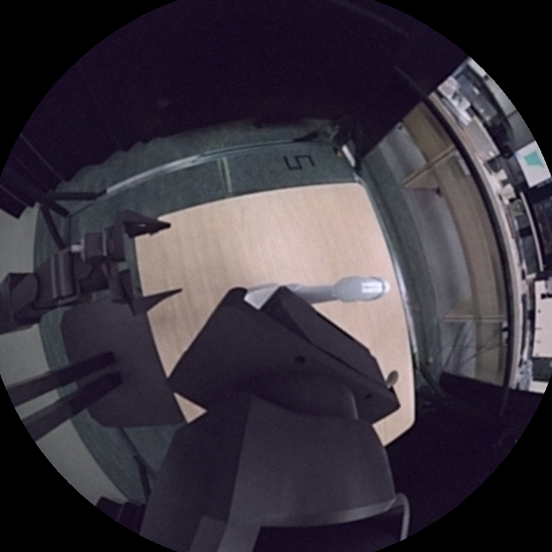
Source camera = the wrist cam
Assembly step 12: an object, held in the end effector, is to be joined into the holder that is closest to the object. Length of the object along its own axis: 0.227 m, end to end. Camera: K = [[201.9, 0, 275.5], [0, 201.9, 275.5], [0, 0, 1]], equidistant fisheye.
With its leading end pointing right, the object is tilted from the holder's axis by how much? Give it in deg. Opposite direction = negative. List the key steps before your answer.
Leading end at [261, 299]
50 mm back along its center line: [270, 298]
If it were straight, that would be at [266, 298]
The difference has a component of 4.2 px right
At about 0.83 px/mm, that's 4.2 / 0.83 = 5.1 mm
Its tail end leans asin(5.1 / 50) = 6° that way, so its leading end points left
Final answer: -6
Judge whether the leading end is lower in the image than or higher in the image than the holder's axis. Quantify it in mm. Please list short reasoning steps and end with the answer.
Leading end at [261, 299], holder at [262, 299]
Gap along the axis ≈ 2.9 mm
Pushed straight in, it lands at [261, 299]
Its miss has a component of 0.2 px down in the image
Scale that way ≈ 0.69 px/mm
Offset = 0.2 / 0.69 = 0.3 mm
Final answer: 0.3 mm lower
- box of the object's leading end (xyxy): [253, 290, 269, 307]
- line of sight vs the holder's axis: 7°
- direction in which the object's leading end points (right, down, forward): [-0.29, 0.13, 0.95]
